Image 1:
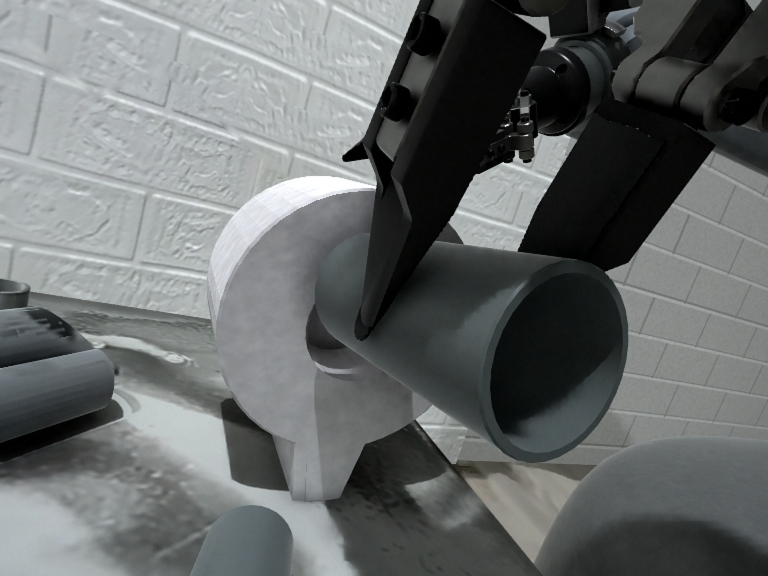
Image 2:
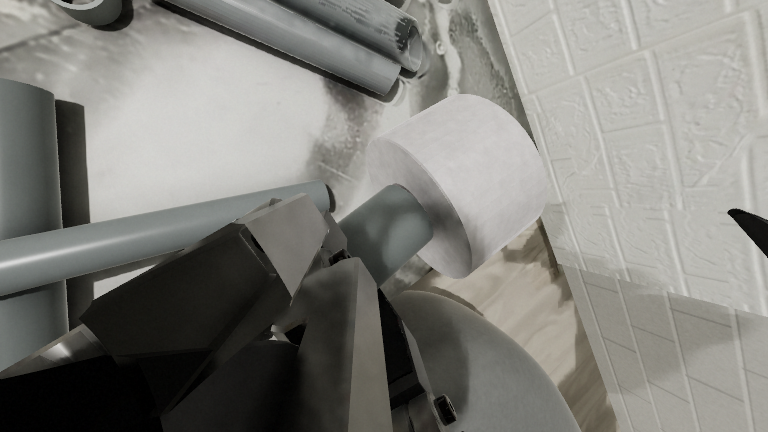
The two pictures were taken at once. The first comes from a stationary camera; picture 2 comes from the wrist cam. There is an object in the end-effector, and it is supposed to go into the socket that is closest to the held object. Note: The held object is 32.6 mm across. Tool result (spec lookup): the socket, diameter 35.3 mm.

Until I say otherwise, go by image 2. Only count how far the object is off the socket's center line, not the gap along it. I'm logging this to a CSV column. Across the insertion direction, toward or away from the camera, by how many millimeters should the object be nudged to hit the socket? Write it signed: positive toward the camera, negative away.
-14
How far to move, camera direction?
14 mm away from the camera.
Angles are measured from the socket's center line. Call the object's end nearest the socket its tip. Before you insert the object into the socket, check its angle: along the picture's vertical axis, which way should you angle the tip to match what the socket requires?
Down
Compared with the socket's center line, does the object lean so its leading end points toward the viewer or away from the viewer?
Away
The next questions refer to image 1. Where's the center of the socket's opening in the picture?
(362, 328)
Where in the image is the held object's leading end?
(369, 290)
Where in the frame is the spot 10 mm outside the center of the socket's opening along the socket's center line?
(374, 341)
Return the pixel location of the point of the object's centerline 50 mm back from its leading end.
(485, 335)
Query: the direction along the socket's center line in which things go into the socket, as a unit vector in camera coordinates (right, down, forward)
[-0.39, -0.28, 0.88]
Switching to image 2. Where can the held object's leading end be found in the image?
(407, 213)
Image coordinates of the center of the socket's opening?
(410, 212)
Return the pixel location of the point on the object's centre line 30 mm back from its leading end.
(358, 254)
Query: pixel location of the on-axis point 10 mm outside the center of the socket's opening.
(395, 222)
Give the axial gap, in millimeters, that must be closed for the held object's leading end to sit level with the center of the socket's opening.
7 mm
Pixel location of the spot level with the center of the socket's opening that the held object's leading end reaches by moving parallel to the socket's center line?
(418, 206)
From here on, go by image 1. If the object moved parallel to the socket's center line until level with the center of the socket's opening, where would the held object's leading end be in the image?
(360, 283)
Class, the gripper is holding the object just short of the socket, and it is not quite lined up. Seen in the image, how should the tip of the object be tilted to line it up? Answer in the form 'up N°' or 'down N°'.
up 6°
